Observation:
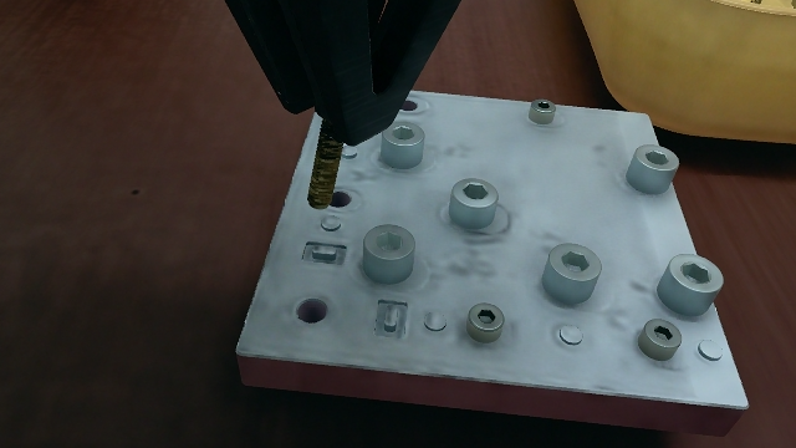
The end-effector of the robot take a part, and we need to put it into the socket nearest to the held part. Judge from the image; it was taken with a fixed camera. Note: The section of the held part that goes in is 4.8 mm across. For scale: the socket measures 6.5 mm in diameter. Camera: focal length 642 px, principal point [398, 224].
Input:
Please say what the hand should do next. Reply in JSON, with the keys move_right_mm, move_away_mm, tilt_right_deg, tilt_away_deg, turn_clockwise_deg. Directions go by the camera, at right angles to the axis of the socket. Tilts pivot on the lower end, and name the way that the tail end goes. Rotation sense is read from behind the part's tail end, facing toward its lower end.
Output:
{"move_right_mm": -2.2, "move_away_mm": -2.5, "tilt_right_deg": -11, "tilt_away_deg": -9, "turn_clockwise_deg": 0}

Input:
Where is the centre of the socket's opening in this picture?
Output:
[311, 310]

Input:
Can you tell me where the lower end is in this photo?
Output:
[318, 205]

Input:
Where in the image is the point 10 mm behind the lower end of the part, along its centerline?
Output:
[326, 161]

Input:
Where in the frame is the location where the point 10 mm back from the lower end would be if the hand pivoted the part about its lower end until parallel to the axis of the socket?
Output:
[316, 165]
